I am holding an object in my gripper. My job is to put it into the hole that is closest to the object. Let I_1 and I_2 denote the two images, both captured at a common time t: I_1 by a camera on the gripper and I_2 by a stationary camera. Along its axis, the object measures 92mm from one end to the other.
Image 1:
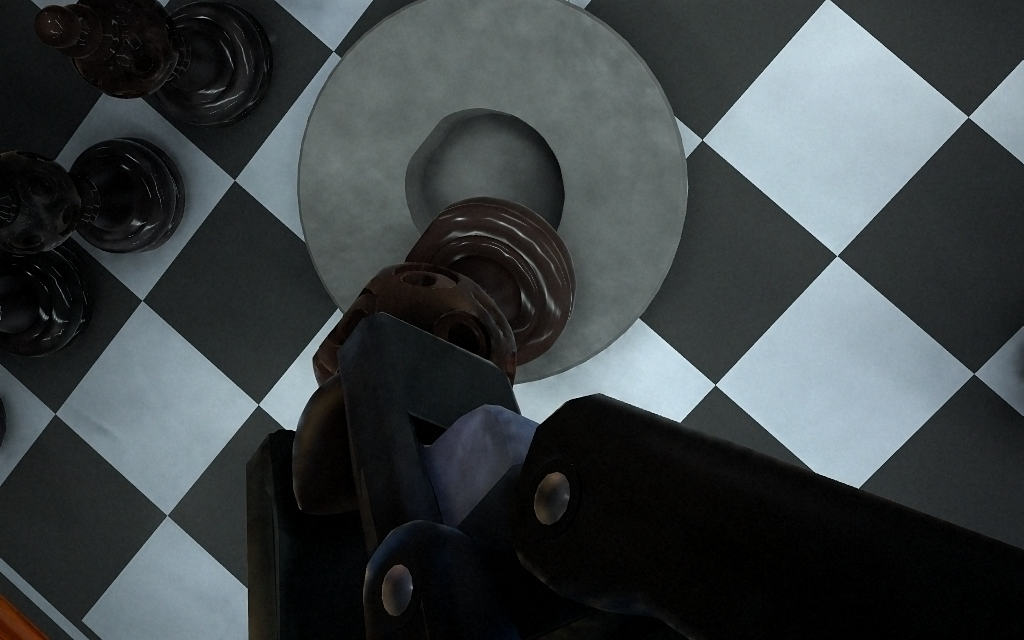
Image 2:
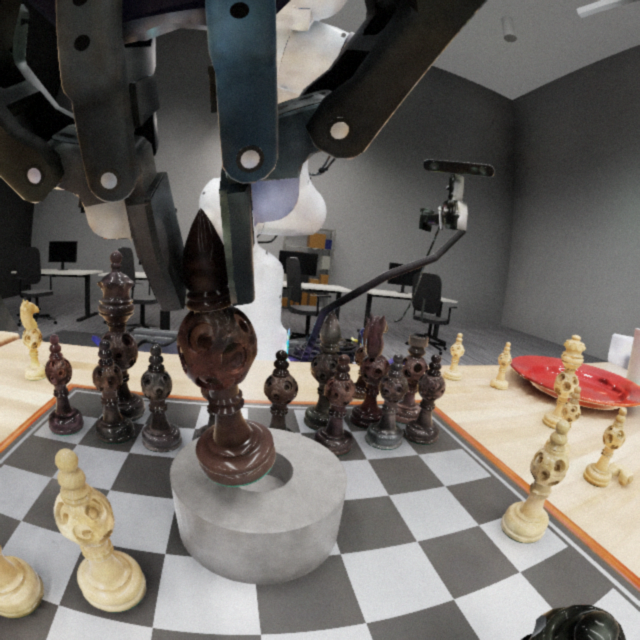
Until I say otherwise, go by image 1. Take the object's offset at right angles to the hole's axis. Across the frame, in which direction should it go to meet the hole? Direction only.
left
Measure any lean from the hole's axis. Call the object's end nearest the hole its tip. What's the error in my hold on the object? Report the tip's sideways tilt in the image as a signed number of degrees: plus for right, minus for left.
2.0°
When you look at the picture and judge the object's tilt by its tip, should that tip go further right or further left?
The tip should go further left.
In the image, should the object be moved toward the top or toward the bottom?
Top
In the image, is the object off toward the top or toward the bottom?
Bottom
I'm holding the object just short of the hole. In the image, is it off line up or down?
down
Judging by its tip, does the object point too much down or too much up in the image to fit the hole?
up
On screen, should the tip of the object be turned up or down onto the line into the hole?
down
